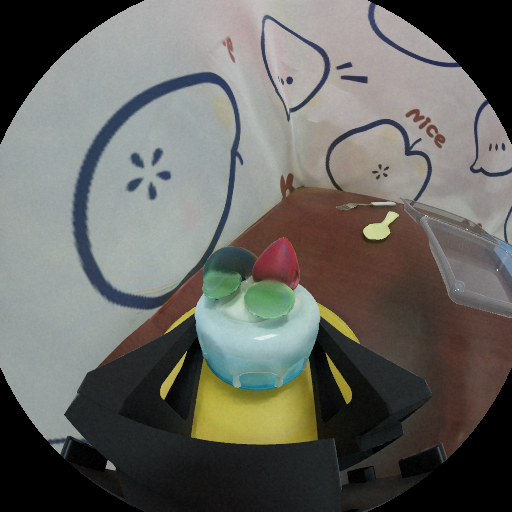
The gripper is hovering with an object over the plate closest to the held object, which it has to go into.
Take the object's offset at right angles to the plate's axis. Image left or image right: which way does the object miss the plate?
Image right

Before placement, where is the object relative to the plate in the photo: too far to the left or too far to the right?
It's too far to the right.

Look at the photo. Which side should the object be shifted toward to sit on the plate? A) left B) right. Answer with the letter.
A

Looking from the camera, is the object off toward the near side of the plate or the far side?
Far side

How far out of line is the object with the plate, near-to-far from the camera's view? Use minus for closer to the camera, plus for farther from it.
+16.4 mm

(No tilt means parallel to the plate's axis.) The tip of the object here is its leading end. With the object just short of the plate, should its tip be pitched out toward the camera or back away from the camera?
Back away from the camera

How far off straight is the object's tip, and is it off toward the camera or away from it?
12°, toward the camera

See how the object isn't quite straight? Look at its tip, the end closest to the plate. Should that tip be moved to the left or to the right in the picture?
Right

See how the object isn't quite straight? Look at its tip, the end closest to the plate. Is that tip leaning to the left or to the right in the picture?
Left
